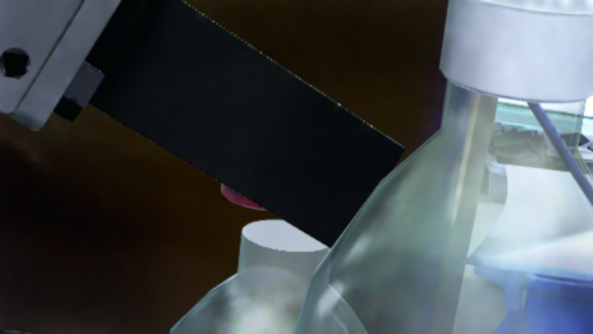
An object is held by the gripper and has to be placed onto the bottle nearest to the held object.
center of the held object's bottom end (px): (273, 199)
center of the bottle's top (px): (287, 235)
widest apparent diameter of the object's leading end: 105 px
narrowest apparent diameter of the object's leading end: 25 px
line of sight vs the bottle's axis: 70.9°
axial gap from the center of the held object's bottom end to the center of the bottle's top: 7 mm
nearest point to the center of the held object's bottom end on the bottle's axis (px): (291, 207)
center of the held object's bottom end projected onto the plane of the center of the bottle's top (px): (270, 227)

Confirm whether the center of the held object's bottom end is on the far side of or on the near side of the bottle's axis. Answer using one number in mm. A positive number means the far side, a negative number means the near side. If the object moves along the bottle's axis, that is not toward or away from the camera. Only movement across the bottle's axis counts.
+4

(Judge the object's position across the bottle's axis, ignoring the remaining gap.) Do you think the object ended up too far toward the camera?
No

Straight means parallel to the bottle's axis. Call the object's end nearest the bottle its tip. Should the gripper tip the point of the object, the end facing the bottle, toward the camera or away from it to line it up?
Away from it

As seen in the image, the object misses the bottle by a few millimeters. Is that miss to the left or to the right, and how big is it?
To the left, 4 mm

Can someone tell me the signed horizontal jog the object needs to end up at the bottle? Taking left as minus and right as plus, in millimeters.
+4 mm
